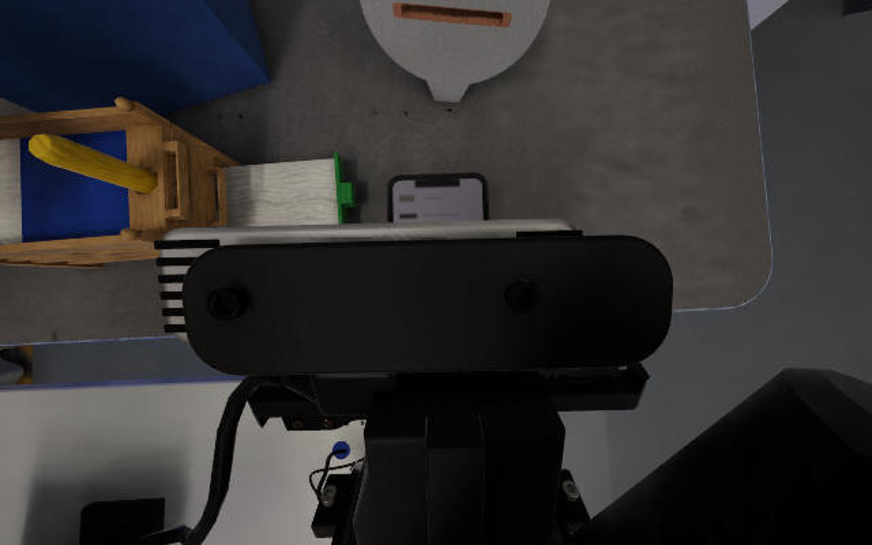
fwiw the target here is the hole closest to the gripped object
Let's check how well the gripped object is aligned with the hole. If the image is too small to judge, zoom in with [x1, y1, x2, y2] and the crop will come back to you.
[240, 0, 590, 350]
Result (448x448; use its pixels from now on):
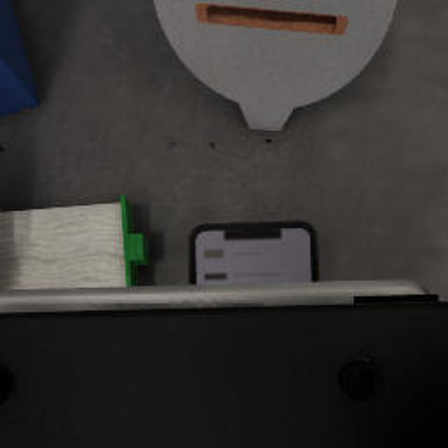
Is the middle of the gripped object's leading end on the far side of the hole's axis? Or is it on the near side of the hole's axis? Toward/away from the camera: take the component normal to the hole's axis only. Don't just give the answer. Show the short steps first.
Leading end at (252,223), hole at (271,19)
Gap along the axis ≈ 127.4 mm
Pushed straight in, it lands at (270,27)
Its miss has a component of 7.6 px to the far side
Scale that way ≈ 1.65 px/mm
Offset = 7.6 / 1.65 = 4.6 mm
=> Far side
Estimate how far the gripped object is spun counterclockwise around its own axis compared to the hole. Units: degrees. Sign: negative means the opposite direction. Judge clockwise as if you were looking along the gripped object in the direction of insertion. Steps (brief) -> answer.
Across its leading end, its midline runs from (196,225) to (307,221)
Matched to the hole, that would run from (196,224) to (307,222)
So it's rolled about 1° counterclockwise
=> 1
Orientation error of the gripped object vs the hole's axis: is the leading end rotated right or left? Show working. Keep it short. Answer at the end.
Leading end at (252,223)
30 mm back along its center line: (253,271)
If it were straight, that would be at (247,271)
The difference has a component of 5.6 px right
At about 1.62 px/mm, that's 5.6 / 1.62 = 3.5 mm
Its rear end leans asin(3.5 / 30) = 7° that way, so its leading end points left
=> Left
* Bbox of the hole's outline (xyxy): [207, 6, 337, 32]
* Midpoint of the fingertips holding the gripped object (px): (256,380)
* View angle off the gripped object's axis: 66 deg
